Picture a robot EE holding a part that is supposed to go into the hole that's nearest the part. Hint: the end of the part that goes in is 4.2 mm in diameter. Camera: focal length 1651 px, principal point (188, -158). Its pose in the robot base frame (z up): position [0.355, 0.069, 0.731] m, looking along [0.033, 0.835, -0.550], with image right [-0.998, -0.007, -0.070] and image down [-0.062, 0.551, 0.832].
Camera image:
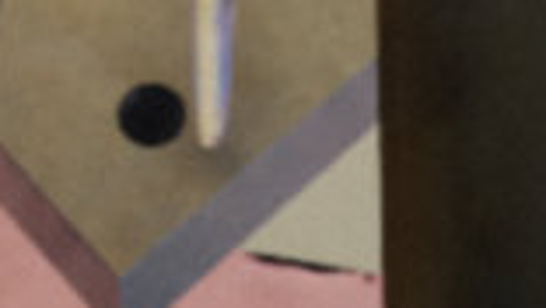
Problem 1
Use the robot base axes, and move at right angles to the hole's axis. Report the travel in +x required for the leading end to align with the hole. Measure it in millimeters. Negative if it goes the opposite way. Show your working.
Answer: Move right ≈ -7.3 mm, along [-1.00, 0.00, -0.07]
Move away from the camera ≈ 2.8 mm, along [0.07, 0.00, -1.00]
x: -7.3 × -1.0 + 2.8 × 0.07 = 7.5 mm
=> +7.5

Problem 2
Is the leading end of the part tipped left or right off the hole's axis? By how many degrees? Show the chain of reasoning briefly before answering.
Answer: Leading end at (210, 131)
30 mm back along its center line: (211, 37)
If it were straight, that would be at (215, 17)
The difference has a component of 4.1 px left
At about 9.35 px/mm, that's 4.1 / 9.35 = 0.4 mm
Its tail end leans asin(0.4 / 30) = 1° that way, so its leading end points right
=> Right, 1°

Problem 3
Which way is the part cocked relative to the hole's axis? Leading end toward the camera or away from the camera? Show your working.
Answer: If it were straight, the part would be seen about 24° from end-on
It's seen about 19° from end-on
Its tail end leans 24 - 19 = 5° toward the camera, so its leading end points away from the camera
=> Away

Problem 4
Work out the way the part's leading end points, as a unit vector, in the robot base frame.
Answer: [-0.01, 1.00, -0.08]

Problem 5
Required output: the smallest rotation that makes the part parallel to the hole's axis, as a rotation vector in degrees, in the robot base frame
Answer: [5, 0, -1]

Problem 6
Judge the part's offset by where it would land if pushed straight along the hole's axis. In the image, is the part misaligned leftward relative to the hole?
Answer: No

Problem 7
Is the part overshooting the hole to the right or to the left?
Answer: right

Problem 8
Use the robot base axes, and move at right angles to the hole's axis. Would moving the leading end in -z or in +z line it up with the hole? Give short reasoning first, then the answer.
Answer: Move right ≈ -7.3 mm, along [-1.00, 0.00, -0.07]
Move away from the camera ≈ 2.8 mm, along [0.07, 0.00, -1.00]
z: -7.3 × -0.07 + 2.8 × -1.0 = -2.3 mm
=> -z

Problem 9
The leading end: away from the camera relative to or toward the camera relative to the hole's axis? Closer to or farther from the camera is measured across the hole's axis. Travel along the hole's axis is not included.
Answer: Toward

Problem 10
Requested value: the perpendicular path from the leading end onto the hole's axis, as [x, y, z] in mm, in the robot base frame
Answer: [7.5, 0.0, -2.3]

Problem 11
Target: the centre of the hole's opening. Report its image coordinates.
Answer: (151, 114)

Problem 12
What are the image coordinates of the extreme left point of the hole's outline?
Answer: (116, 114)

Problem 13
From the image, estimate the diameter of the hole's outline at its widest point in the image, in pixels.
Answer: 69 px

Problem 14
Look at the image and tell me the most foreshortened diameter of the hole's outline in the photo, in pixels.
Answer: 64 px

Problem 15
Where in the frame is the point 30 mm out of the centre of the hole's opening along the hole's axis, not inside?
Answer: (148, 1)

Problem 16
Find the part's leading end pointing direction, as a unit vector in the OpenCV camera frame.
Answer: [0.01, 0.48, 0.88]

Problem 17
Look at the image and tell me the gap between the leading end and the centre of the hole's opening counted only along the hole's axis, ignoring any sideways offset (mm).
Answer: 1.5 mm

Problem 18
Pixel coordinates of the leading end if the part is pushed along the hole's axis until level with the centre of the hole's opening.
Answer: (210, 136)
